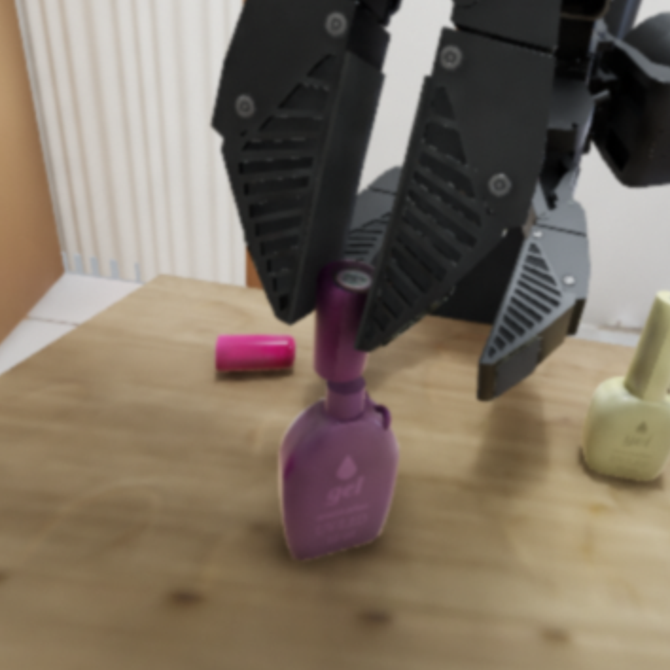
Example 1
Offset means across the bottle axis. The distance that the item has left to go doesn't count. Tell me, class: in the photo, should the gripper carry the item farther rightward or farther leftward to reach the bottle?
It should carry it farther rightward.
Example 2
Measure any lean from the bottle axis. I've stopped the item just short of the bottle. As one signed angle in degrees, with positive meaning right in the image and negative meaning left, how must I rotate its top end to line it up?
-3°
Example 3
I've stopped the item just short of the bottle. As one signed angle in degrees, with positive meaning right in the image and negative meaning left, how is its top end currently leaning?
3°
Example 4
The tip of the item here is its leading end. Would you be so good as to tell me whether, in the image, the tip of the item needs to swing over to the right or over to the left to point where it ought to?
It needs to swing 3° over to the right.
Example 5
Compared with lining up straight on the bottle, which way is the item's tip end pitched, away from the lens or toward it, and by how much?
Away from the lens, 8°
